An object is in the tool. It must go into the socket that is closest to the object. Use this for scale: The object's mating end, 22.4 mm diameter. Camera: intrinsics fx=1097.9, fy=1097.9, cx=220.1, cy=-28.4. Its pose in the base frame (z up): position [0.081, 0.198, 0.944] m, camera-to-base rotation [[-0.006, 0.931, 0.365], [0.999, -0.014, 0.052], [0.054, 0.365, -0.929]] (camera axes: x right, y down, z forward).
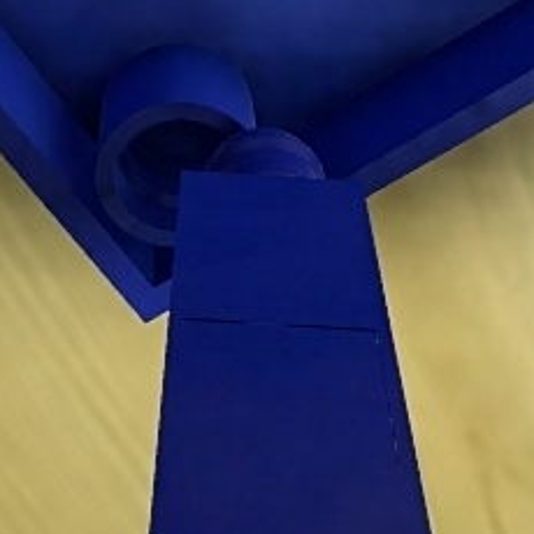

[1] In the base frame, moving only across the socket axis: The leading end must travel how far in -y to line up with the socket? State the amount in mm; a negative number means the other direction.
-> 15.6
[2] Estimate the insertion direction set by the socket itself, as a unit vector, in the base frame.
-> [0.00, 0.00, -1.00]
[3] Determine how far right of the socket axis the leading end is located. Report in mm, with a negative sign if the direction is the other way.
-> 15.6
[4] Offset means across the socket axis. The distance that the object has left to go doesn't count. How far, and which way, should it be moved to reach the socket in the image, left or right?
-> 15.6 mm left
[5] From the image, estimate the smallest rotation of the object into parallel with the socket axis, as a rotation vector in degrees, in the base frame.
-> [-4, 0, 0]
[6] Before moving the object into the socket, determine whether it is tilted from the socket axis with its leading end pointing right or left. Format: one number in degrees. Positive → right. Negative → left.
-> 4
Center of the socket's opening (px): [179, 176]
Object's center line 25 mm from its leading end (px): [265, 252]
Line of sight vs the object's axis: 31°
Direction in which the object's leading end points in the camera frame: [0.01, -0.36, 0.93]
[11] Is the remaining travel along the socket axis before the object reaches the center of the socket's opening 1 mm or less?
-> Yes
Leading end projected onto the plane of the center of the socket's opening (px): [262, 170]
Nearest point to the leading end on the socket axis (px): [179, 178]
